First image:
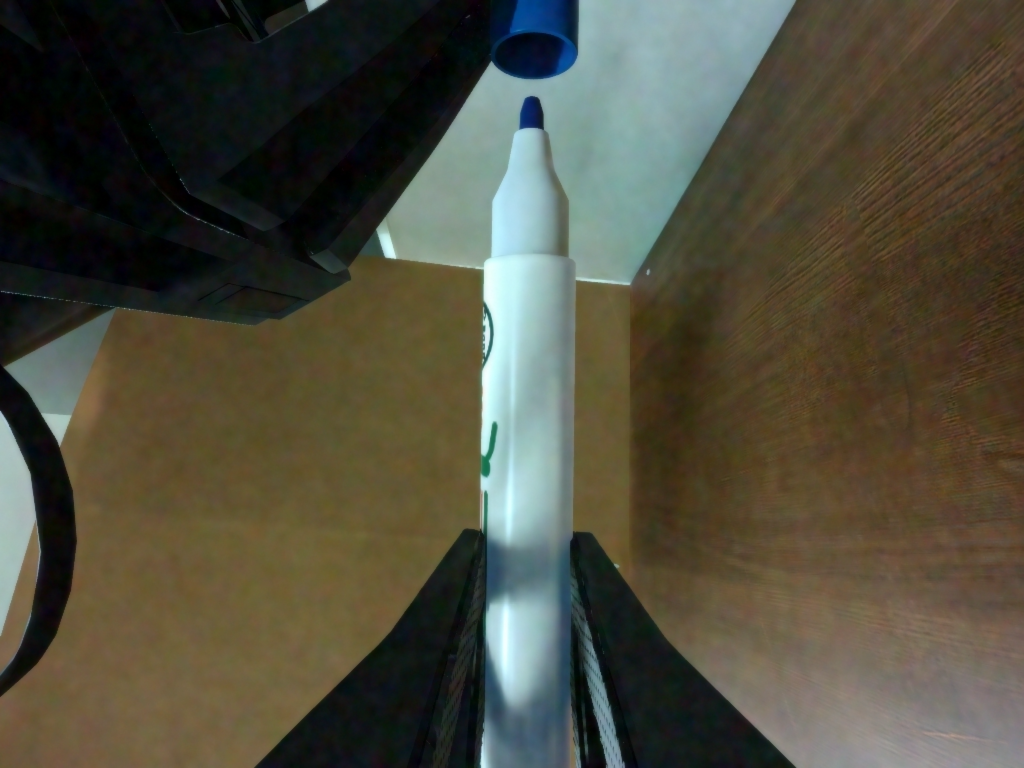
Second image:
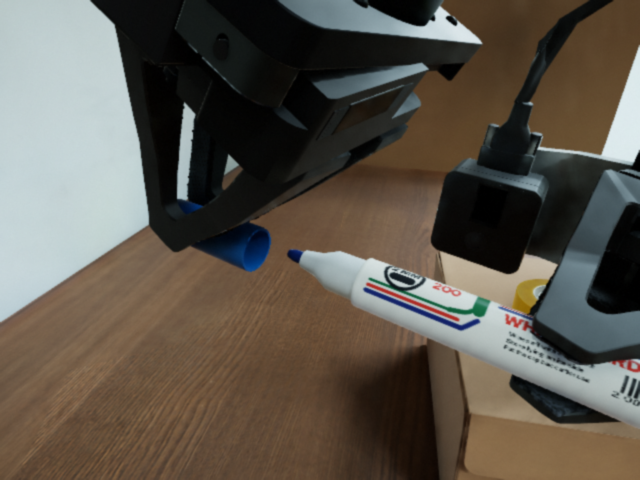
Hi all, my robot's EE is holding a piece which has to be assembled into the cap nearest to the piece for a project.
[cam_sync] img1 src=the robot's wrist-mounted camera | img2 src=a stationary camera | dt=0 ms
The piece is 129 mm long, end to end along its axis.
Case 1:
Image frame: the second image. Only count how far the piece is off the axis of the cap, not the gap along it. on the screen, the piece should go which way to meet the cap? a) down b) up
a
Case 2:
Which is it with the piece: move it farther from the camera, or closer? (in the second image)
Move it closer to the camera, 4 mm.
